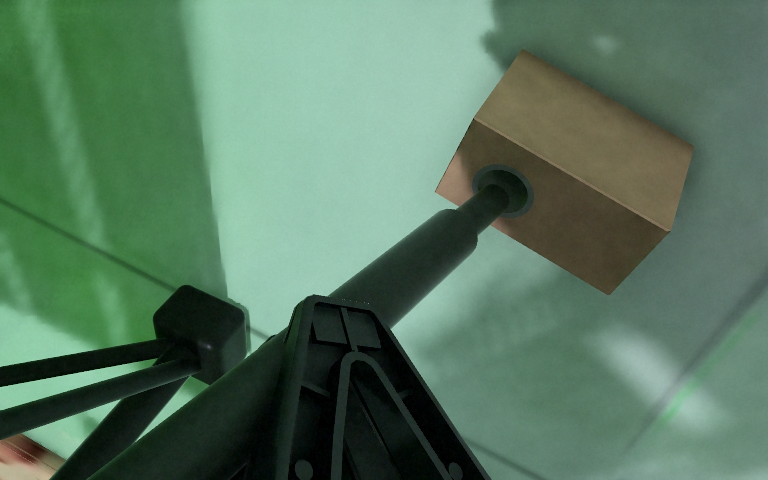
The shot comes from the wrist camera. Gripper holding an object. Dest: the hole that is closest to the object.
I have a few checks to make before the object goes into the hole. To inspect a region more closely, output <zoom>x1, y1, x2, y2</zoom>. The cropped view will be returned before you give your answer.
<zoom>390, 130, 590, 330</zoom>
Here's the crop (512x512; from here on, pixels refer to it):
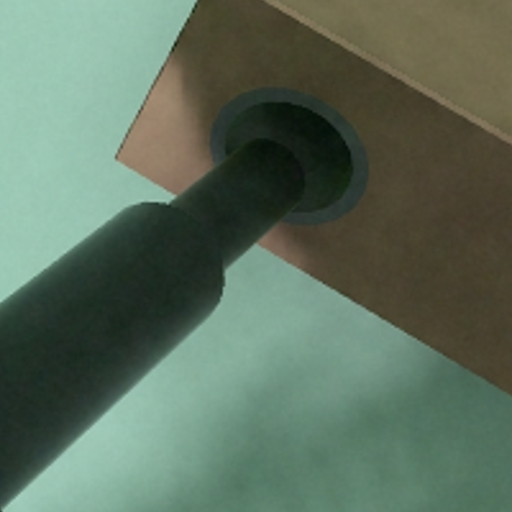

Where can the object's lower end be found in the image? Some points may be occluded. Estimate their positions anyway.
[270, 175]

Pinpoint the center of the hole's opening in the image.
[287, 158]

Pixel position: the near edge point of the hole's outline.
[314, 111]

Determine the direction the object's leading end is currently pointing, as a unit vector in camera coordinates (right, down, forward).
[0.52, -0.38, 0.77]

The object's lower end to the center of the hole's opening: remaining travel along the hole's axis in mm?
1 mm

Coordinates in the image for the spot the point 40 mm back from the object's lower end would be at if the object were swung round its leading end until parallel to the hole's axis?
[105, 456]

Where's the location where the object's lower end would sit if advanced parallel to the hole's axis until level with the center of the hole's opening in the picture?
[274, 167]

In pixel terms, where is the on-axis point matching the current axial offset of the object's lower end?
[283, 165]

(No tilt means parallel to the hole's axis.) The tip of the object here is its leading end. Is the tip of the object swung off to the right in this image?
Yes.

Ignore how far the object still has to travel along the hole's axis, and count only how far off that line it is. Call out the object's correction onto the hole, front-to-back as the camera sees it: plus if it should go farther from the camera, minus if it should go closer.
-2 mm

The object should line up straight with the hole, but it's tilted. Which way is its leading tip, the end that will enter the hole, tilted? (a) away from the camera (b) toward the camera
a

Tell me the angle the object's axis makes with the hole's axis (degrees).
15 degrees
